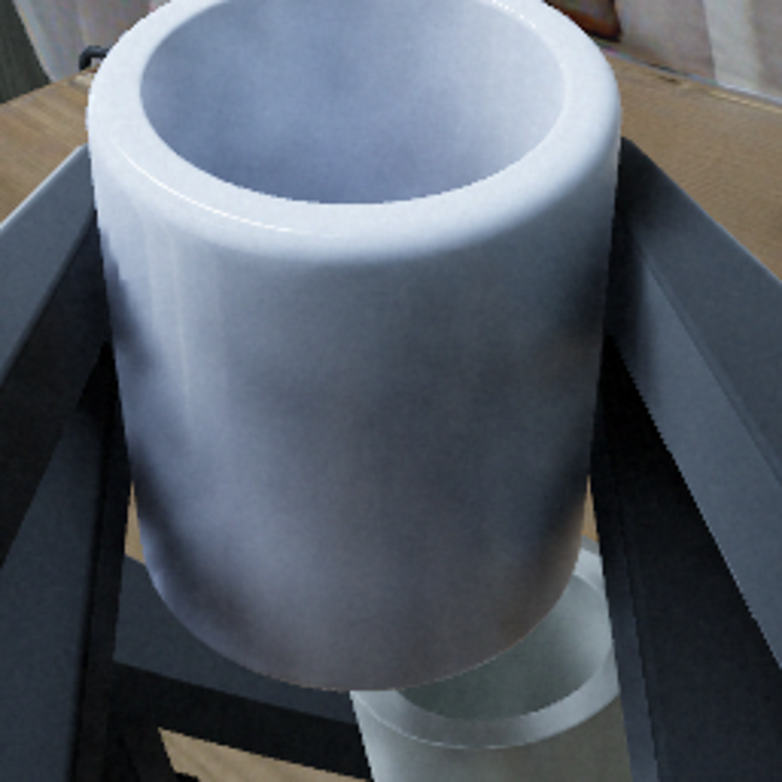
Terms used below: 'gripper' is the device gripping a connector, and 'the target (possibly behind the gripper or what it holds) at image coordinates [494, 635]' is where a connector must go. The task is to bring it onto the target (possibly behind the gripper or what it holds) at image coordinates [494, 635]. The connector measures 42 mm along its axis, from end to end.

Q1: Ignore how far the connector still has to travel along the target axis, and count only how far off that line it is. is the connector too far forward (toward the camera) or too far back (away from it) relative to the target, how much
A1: too far forward, 4 mm
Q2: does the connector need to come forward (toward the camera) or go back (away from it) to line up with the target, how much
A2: back, 4 mm
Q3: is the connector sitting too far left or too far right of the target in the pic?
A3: too far left
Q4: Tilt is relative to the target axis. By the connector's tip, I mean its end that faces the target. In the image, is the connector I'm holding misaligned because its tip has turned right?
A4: No
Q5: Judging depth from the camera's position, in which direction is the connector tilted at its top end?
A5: Toward the camera's position
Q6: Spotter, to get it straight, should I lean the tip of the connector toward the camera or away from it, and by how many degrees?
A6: Toward the camera, 7°
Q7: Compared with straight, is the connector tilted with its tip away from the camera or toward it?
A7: It's tilted with its tip away from the camera.
